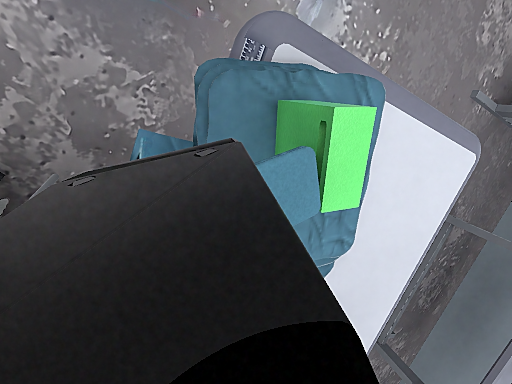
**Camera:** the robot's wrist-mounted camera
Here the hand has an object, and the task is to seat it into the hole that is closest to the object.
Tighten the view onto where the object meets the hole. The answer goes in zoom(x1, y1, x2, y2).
zoom(220, 60, 450, 290)
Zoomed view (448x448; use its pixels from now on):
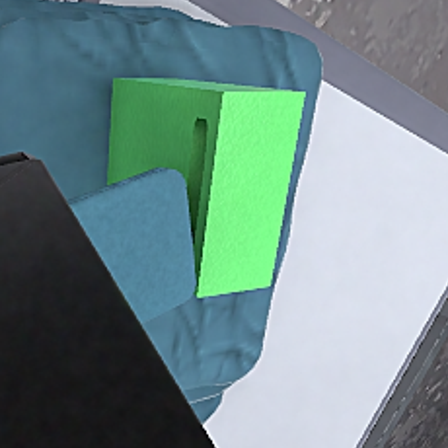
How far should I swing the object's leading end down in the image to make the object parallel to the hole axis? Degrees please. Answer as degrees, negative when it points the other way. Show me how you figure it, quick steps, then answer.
Leading end at [185, 232]
30 mm back along its center line: [124, 258]
If it were straight, that would be at [118, 239]
The difference has a component of 19.6 px down in the image
At about 2.62 px/mm, that's 19.6 / 2.62 = 7.5 mm
Its rear end leans asin(7.5 / 30) = 14° that way, so its leading end points up in the image
=> 14
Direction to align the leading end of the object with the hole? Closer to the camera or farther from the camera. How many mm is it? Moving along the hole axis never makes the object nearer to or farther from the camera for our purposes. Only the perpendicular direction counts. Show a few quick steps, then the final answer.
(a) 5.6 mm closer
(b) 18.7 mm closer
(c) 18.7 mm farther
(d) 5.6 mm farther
Leading end at [185, 232], hole at [193, 191]
Gap along the axis ≈ 8.9 mm
Pushed straight in, it lands at [204, 230]
Its miss has a component of 7.9 px closer to the camera
Scale that way ≈ 1.42 px/mm
Offset = 7.9 / 1.42 = 5.6 mm
=> d
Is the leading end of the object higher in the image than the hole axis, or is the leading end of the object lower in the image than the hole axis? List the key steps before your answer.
Leading end at [185, 232], hole at [193, 191]
Gap along the axis ≈ 8.9 mm
Pushed straight in, it lands at [204, 230]
Its miss has a component of 39.2 px down in the image
Scale that way ≈ 2.43 px/mm
Offset = 39.2 / 2.43 = 16.1 mm
=> Lower
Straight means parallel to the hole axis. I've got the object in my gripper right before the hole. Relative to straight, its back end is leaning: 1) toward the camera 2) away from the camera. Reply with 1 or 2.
1
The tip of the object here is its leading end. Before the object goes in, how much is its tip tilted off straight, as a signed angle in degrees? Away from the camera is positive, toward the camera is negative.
+4°
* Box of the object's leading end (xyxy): [172, 170, 197, 290]
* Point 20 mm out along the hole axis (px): [151, 195]
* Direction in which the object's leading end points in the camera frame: [0.86, -0.35, 0.38]
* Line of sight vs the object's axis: 55°
